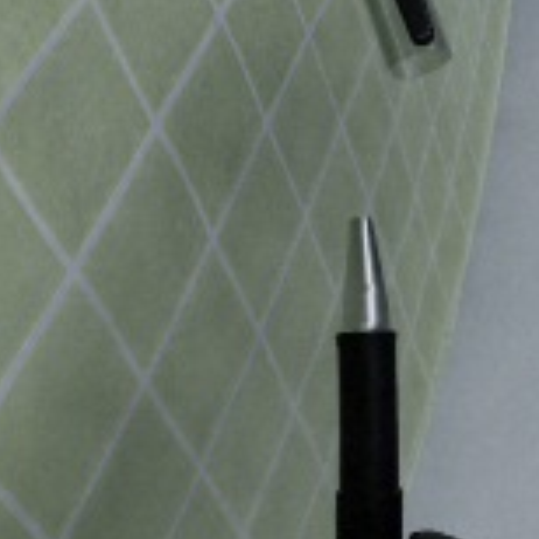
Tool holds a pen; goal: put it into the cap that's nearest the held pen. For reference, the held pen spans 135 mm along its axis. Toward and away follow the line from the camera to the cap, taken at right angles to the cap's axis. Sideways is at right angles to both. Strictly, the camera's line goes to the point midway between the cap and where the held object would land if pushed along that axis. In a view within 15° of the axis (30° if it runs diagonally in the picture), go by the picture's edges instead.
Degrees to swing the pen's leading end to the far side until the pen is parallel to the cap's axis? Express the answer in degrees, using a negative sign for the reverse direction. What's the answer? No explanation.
+2
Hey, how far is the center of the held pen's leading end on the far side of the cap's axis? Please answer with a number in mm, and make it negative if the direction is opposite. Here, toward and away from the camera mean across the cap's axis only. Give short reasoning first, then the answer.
Leading end at [359, 218], cap at [420, 64]
Gap along the axis ≈ 18.2 mm
Pushed straight in, it lands at [325, 95]
Its miss has a component of 1.5 px to the far side
Scale that way ≈ 2.33 px/mm
Offset = 1.5 / 2.33 = 0.6 mm
So: +0.6
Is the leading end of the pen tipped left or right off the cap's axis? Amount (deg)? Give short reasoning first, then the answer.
Leading end at [359, 218]
30 mm back along its center line: [368, 440]
If it were straight, that would be at [410, 436]
The difference has a component of 42.4 px left
At about 7.37 px/mm, that's 42.4 / 7.37 = 5.8 mm
Its back end leans asin(5.8 / 30) = 11° that way, so its leading end points right
So: 11° right
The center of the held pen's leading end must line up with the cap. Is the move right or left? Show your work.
Leading end at [359, 218], cap at [420, 64]
Gap along the axis ≈ 18.2 mm
Pushed straight in, it lands at [325, 95]
Its miss has a component of 100.0 px left
Scale that way ≈ 7.01 px/mm
Offset = 100.0 / 7.01 = 14.3 mm
So: right
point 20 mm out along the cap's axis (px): [463, 202]
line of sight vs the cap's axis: 71°
